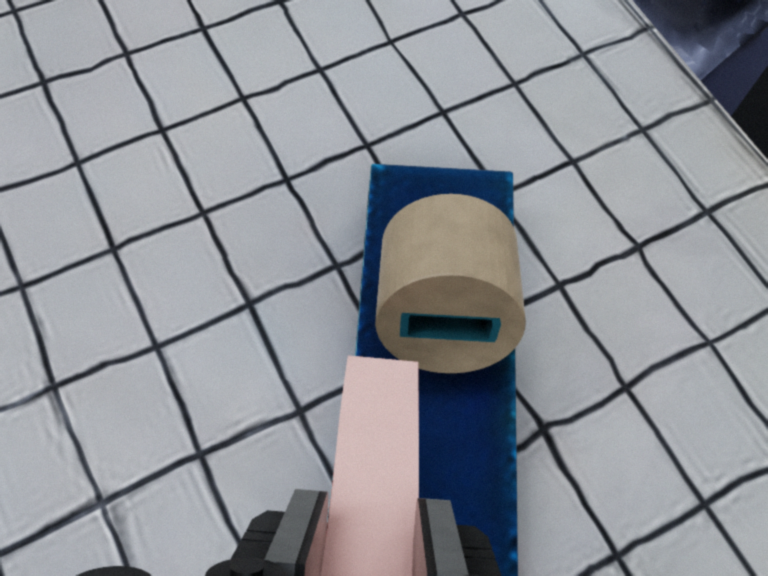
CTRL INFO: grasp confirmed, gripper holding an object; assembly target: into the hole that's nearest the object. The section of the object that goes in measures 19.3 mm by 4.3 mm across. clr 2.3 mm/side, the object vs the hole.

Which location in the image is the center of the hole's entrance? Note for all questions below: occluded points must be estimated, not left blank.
x=449, y=327
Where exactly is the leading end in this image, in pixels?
x=383, y=362
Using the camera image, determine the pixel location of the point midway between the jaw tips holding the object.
x=368, y=554
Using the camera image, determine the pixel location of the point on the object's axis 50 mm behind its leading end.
x=370, y=534
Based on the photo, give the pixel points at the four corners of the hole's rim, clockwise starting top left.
x=409, y=314, x=493, y=319, x=489, y=340, x=407, y=335
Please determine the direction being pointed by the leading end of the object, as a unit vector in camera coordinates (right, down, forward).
[0.05, -0.66, 0.75]
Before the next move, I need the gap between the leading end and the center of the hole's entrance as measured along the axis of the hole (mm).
18 mm
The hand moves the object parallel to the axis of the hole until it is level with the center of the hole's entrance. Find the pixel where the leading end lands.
x=386, y=312
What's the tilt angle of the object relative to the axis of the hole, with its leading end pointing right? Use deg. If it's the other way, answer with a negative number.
0
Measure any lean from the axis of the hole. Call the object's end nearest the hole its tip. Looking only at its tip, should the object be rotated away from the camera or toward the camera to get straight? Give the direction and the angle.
Toward the camera, 4°
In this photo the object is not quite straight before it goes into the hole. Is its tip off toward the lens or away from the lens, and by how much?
Away from the lens, 4°
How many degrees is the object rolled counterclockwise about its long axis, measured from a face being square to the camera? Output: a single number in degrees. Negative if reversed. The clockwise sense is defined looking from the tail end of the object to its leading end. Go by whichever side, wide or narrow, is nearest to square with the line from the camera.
0
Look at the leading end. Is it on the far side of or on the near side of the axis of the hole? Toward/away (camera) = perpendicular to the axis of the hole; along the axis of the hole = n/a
Near side
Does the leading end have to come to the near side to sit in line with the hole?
No
